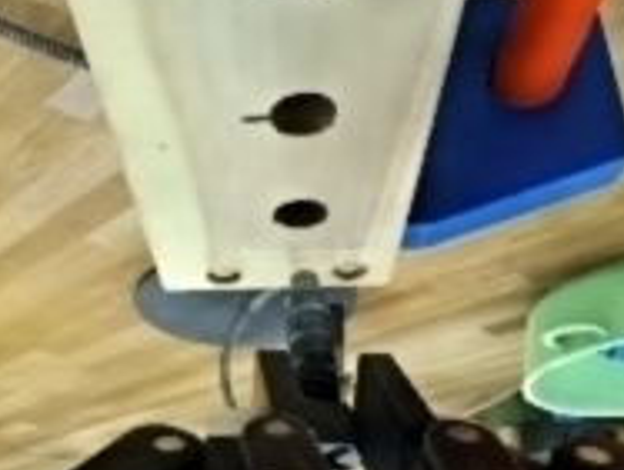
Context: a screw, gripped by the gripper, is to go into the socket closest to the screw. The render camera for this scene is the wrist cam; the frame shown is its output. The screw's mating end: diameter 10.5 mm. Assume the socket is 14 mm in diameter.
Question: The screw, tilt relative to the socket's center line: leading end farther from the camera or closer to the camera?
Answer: Farther

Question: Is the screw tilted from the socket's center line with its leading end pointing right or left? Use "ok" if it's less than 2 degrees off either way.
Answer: Left

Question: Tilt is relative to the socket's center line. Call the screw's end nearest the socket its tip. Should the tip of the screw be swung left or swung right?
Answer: It should be swung right.

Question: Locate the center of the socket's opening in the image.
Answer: (300, 215)

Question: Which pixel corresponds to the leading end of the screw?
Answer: (303, 278)

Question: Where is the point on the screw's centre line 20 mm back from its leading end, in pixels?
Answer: (310, 342)

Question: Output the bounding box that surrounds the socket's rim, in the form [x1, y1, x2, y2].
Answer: [273, 200, 328, 228]

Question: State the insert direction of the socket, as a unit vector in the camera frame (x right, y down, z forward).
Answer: [0.05, -0.92, 0.40]

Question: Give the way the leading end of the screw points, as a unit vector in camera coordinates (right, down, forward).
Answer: [0.05, -0.81, 0.58]

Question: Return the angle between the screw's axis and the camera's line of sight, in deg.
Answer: 51

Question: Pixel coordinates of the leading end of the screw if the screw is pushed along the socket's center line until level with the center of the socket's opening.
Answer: (301, 221)
